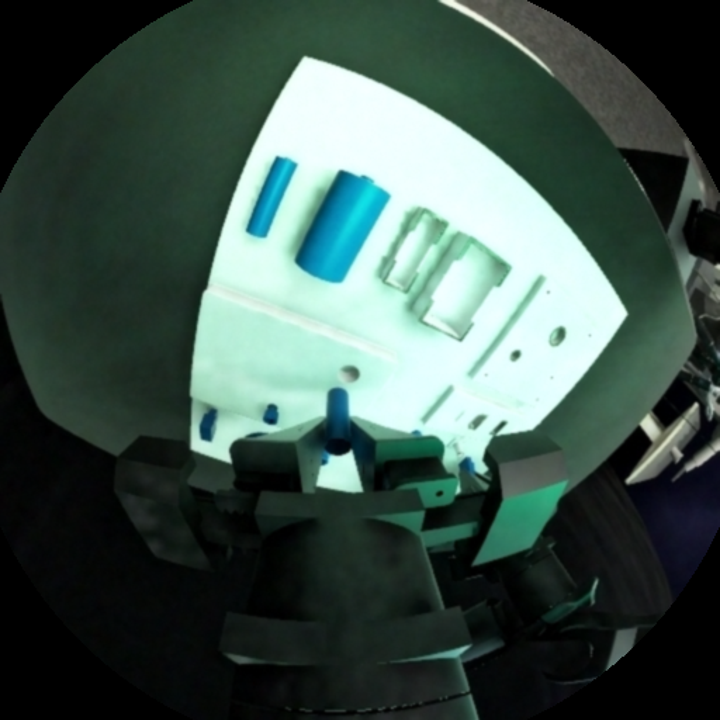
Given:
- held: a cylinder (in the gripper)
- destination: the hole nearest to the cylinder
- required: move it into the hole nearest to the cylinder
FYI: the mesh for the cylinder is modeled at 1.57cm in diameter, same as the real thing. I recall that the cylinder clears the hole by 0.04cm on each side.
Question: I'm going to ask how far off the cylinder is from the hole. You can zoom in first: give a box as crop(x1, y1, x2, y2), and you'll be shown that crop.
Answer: crop(280, 320, 430, 470)
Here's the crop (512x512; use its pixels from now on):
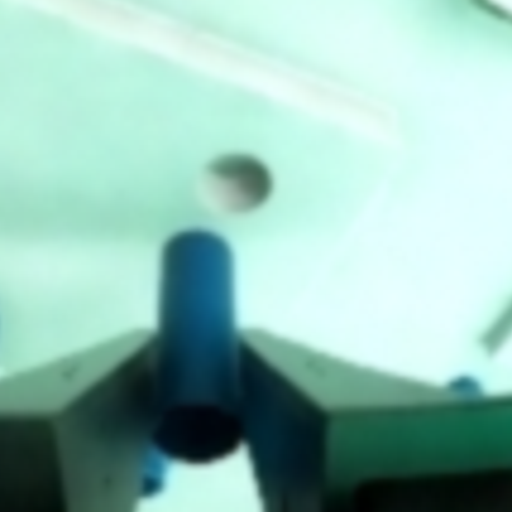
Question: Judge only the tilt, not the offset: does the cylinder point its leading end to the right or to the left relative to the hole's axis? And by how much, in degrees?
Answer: 0°
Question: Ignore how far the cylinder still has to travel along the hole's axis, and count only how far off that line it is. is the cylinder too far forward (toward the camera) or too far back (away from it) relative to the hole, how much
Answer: too far back, 5.6 mm
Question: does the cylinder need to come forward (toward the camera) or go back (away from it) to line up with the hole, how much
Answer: forward, 5.6 mm
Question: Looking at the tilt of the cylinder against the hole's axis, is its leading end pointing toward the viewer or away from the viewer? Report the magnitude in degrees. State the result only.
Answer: away, 4°
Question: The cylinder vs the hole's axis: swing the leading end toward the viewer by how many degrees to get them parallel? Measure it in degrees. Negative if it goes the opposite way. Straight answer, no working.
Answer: 4
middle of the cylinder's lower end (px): (196, 258)
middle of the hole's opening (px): (233, 185)
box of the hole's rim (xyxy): [195, 154, 271, 214]
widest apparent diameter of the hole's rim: 76 px
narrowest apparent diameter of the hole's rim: 60 px
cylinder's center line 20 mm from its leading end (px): (196, 322)
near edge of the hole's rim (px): (233, 154)
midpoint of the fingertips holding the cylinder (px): (201, 346)
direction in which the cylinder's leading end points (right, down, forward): [-0.06, -0.51, 0.85]
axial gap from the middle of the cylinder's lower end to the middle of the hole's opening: 17.1 mm
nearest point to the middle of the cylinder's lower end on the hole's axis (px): (236, 236)
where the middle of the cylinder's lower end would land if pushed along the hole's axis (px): (196, 206)
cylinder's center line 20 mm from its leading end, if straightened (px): (197, 327)
